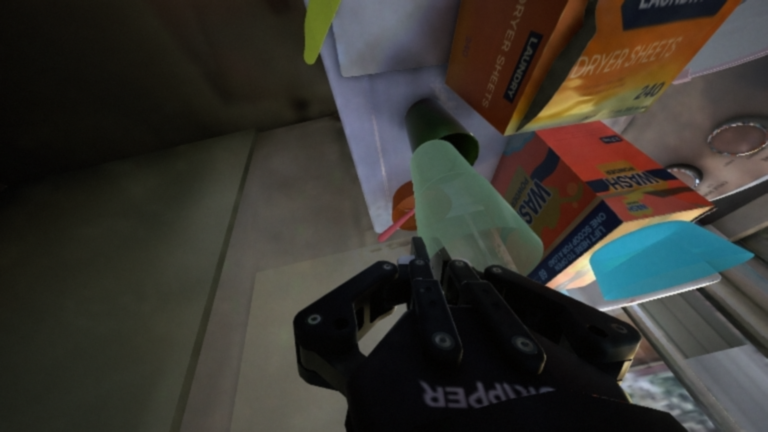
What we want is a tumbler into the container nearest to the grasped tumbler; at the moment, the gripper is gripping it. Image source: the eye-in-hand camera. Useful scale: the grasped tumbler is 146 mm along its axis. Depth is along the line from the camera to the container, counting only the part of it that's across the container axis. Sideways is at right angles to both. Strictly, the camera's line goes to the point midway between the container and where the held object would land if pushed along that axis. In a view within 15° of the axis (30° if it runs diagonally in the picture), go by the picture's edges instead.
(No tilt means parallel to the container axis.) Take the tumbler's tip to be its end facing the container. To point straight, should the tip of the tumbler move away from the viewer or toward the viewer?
toward
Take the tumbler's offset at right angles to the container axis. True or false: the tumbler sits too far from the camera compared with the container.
False
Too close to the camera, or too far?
Too close.
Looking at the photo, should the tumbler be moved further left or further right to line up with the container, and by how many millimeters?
Further right, 14.6 mm
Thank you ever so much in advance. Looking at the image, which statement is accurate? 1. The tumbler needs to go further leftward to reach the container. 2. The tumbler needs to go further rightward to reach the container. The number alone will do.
2
